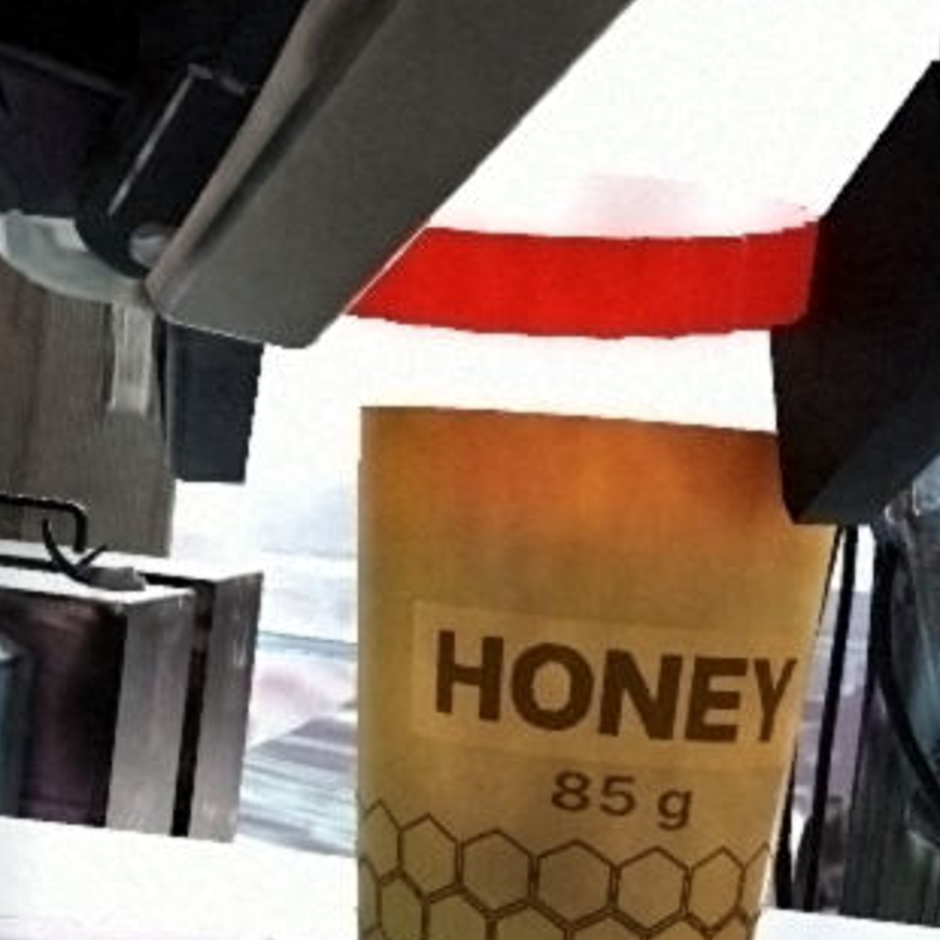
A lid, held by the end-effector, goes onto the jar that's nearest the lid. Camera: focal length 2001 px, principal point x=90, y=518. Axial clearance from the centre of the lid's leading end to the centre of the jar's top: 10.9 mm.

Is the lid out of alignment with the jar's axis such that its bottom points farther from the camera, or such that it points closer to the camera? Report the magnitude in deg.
Farther, 15 degrees
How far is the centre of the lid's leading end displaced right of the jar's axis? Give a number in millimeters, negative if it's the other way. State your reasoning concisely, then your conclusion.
Bottom at x=508, y=283, jar at x=597, y=423
Gap along the axis ≈ 10.9 mm
Pushed straight on, it lands at x=496, y=408
Its miss has a component of 102.0 px left
Scale that way ≈ 11.27 px/mm
Offset = 102.0 / 11.27 = 9.1 mm
Answer: -9.1
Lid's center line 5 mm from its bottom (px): x=514, y=225
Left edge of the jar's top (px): x=357, y=403
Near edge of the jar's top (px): x=605, y=414
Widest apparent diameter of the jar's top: 495 px
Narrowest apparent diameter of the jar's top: 16 px
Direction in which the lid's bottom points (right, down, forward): [-0.03, 0.96, 0.28]
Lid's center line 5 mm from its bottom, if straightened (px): x=514, y=225
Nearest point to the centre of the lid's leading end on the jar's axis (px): x=609, y=308
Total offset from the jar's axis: 19.7 mm
